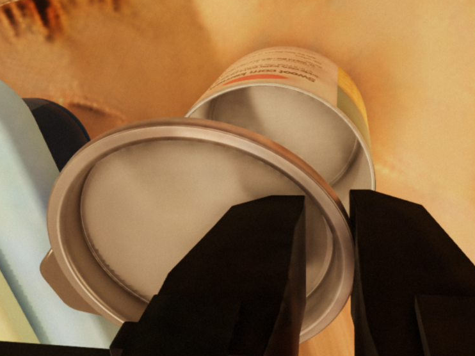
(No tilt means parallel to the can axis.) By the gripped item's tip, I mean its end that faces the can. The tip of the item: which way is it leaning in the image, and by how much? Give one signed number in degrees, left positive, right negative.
5°
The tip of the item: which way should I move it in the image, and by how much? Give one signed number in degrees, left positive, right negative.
-5°
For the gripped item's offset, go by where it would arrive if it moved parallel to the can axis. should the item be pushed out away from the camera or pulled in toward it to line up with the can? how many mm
pushed out away from the camera, 4 mm
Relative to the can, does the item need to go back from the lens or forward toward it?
Back from the lens, 4 mm.
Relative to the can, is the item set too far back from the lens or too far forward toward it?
Too far forward toward the lens, 4 mm.
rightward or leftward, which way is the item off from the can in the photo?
leftward
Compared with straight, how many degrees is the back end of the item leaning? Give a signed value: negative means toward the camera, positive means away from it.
+10°
